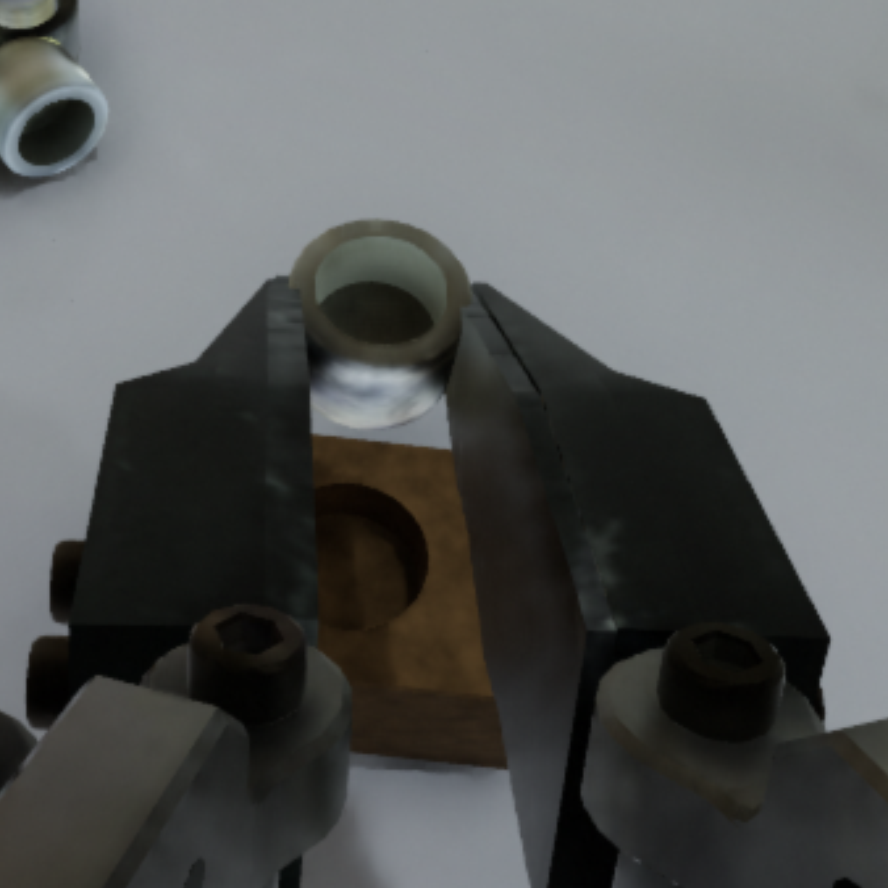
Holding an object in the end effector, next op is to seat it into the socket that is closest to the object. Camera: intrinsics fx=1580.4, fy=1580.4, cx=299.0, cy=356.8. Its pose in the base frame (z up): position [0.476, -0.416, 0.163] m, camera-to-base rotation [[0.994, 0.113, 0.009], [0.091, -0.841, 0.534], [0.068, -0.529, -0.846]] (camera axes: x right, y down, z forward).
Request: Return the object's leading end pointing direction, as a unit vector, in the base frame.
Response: [0.01, -0.01, -1.00]
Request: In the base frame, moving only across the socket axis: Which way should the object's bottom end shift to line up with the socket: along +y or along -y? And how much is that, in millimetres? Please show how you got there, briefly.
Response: Move right ≈ 1.9 mm, along [0.99, -0.11, 0.00]
Move to the far side ≈ -5.1 mm, along [0.11, 0.99, 0.00]
y: 1.9 × -0.11 + -5.1 × 0.99 = -5.3 mm
=> 5.3 mm -y
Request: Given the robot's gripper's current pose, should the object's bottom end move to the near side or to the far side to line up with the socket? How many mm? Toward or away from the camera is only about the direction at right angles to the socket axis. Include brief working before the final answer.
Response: Leading end at [367, 366], socket at [348, 554]
Gap along the axis ≈ 26.7 mm
Pushed straight in, it lands at [340, 505]
Its miss has a component of 46.2 px to the far side
Scale that way ≈ 8.99 px/mm
Offset = 46.2 / 8.99 = 5.1 mm
=> 5.1 mm to the near side
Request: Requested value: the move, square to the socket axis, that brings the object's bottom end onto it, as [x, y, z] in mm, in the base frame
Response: [1.3, -5.3, 0.0]
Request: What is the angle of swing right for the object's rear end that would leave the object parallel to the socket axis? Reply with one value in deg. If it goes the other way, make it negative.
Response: 1
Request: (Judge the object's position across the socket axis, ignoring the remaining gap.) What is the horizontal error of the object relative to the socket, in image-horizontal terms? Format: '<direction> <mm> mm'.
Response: left 1.9 mm
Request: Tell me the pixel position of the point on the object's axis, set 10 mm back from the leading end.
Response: [379, 300]
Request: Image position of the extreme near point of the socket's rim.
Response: [333, 628]
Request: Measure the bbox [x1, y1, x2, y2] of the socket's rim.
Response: [268, 483, 428, 629]
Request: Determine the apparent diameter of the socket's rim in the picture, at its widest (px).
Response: 161
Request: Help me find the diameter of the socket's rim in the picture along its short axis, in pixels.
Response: 145
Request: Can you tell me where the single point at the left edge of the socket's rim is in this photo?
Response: [270, 537]
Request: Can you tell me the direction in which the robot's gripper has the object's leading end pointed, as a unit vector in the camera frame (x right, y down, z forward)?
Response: [-0.06, 0.54, 0.84]
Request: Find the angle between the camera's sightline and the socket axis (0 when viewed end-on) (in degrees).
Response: 26
